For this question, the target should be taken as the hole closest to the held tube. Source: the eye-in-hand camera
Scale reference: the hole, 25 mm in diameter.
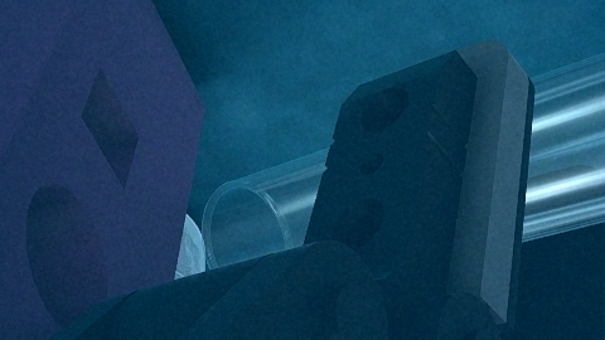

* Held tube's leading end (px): [246, 243]
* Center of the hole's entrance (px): [69, 258]
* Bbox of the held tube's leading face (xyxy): [200, 181, 289, 308]
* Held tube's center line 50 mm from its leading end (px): [533, 158]
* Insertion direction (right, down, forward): [-0.96, 0.27, 0.11]
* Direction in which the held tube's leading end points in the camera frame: [-0.81, 0.29, 0.50]
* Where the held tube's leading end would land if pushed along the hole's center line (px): [76, 290]
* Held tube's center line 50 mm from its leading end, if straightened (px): [560, 157]

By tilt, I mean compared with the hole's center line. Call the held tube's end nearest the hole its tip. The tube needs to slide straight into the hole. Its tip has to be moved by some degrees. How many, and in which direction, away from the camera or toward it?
24 degrees, toward the camera.

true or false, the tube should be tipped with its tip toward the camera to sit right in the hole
true
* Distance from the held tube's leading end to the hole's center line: 5.2 mm
